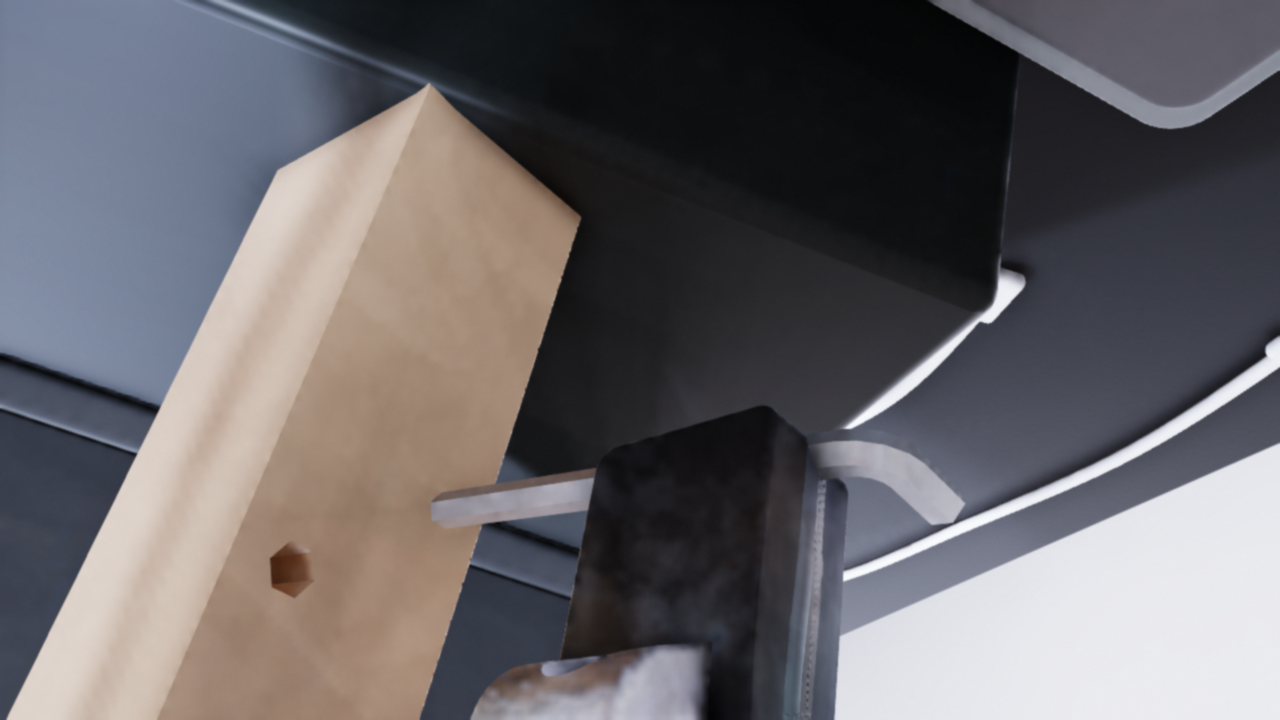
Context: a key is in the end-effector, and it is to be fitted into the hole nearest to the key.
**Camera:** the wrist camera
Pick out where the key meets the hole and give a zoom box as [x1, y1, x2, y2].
[190, 210, 700, 720]
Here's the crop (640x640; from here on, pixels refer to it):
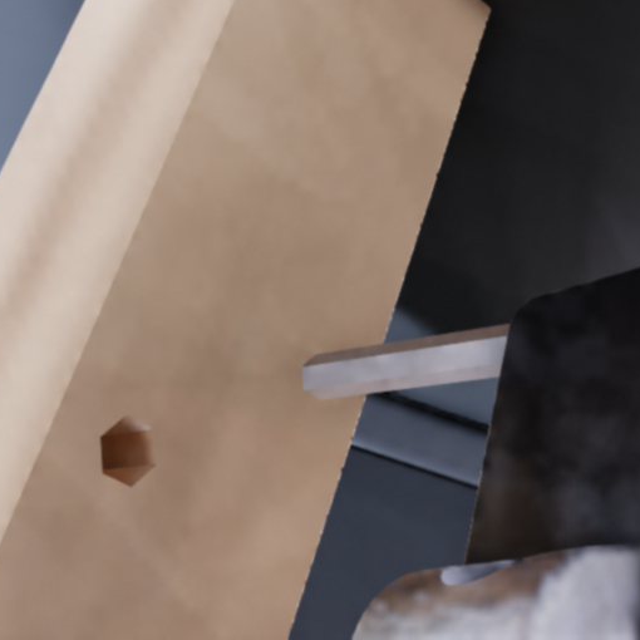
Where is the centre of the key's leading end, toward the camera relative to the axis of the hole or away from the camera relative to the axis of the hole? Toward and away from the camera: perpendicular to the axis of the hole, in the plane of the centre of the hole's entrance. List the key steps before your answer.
Leading end at (317, 377), hole at (128, 450)
Gap along the axis ≈ 32.3 mm
Pushed straight in, it lands at (139, 404)
Its miss has a component of 14.7 px away from the camera
Scale that way ≈ 8.11 px/mm
Offset = 14.7 / 8.11 = 1.8 mm
So: Away
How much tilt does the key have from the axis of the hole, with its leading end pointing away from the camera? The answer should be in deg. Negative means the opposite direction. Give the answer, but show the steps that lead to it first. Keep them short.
Leading end at (317, 377)
20 mm back along its center line: (466, 356)
If it were straight, that would be at (458, 355)
The difference has a component of 8.7 px away from the camera
At about 8.28 px/mm, that's 8.7 / 8.28 = 1.1 mm
Its back end leans asin(1.1 / 20) = 3° that way, so its leading end points toward the camera
So: -3
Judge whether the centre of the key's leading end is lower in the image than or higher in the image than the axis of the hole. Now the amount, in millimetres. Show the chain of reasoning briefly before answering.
Leading end at (317, 377), hole at (128, 450)
Gap along the axis ≈ 32.3 mm
Pushed straight in, it lands at (139, 404)
Its miss has a component of 44.7 px up in the image
Scale that way ≈ 9.1 px/mm
Offset = 44.7 / 9.1 = 4.9 mm
So: Higher, 4.9 mm
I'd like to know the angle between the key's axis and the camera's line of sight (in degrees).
41°
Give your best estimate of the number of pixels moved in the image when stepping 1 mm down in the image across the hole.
9.2
